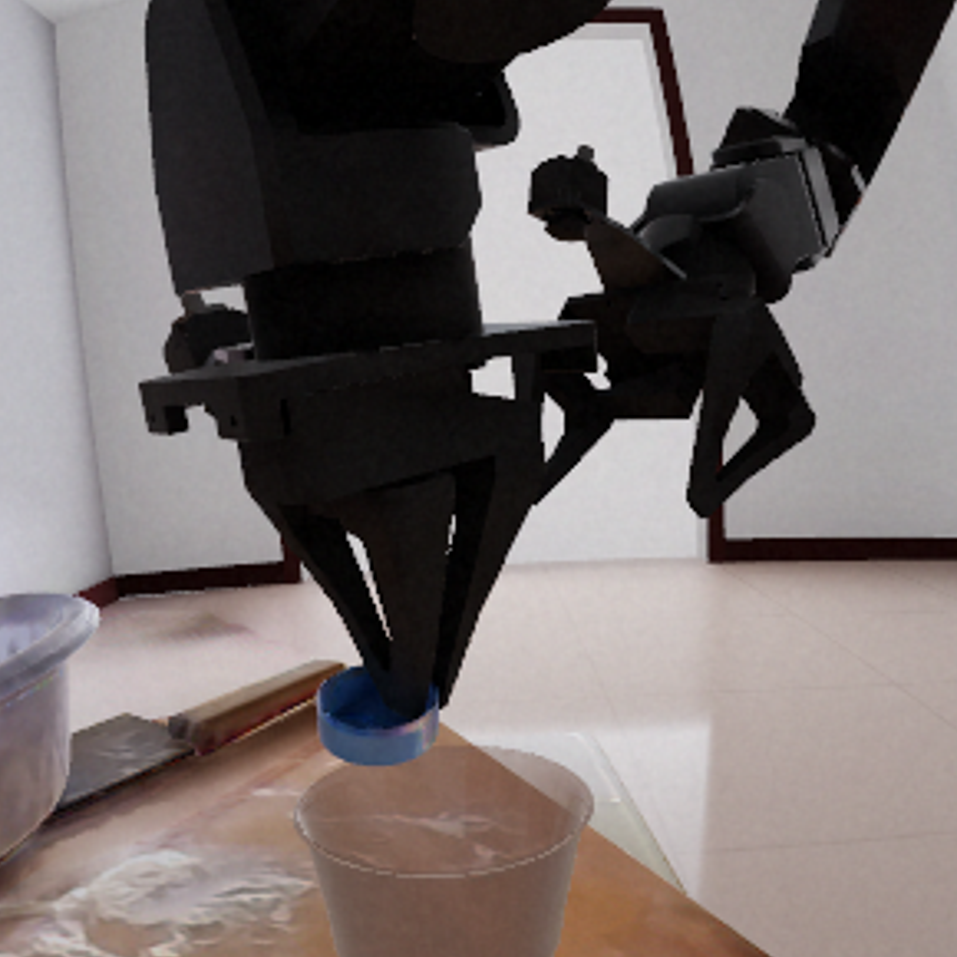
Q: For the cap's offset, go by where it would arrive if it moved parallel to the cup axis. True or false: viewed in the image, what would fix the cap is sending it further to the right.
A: True
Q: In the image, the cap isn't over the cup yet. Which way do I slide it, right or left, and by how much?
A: Right, 15.7 mm
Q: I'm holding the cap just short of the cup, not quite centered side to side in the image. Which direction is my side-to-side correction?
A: Rightward.
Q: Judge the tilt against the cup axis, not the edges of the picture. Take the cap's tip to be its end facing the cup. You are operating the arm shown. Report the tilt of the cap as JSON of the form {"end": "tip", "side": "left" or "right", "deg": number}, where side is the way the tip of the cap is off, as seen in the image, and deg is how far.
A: {"end": "tip", "side": "left", "deg": 2.7}
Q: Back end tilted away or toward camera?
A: toward
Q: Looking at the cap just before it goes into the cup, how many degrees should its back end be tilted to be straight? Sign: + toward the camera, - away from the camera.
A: -15.6°
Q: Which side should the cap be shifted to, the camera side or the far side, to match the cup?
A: The camera side, 32.8 mm.
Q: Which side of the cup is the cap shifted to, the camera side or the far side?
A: The far side, 32.8 mm.
